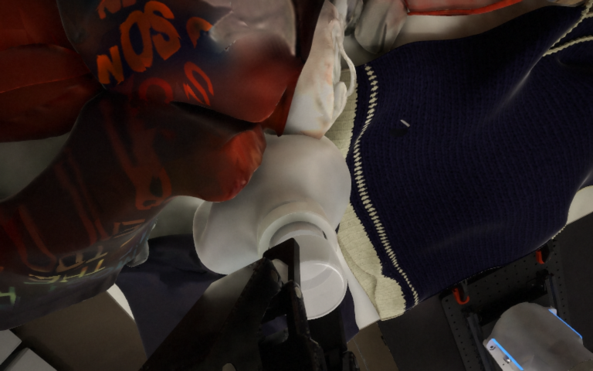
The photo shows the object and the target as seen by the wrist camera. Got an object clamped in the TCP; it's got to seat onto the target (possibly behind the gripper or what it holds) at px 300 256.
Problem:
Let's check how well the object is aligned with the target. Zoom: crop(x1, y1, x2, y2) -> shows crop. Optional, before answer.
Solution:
crop(240, 210, 350, 320)
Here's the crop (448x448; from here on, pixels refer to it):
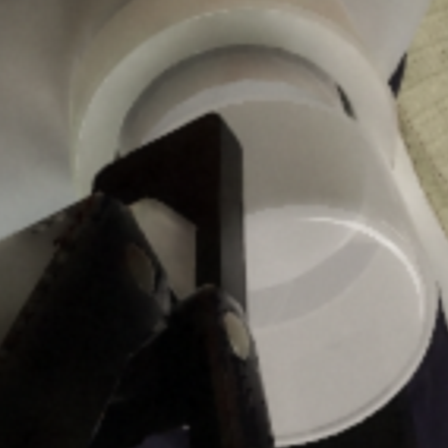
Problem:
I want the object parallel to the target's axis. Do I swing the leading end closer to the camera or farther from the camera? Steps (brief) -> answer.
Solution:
If it were straight, the object would be seen about 34° from end-on
It's seen about 37° from end-on
Its tail end leans 37 - 34 = 3° farther from the camera, so its leading end points closer to the camera
=> farther
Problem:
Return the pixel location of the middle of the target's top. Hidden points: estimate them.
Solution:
[247, 189]
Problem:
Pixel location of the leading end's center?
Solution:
[255, 218]
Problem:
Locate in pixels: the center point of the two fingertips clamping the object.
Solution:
[250, 254]
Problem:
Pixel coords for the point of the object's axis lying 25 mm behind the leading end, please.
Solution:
[286, 326]
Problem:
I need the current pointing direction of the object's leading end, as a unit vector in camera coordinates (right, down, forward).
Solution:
[-0.15, -0.35, 0.92]
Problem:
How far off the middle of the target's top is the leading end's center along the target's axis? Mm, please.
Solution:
8.3 mm
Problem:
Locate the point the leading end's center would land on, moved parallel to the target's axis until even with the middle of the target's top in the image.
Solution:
[248, 190]
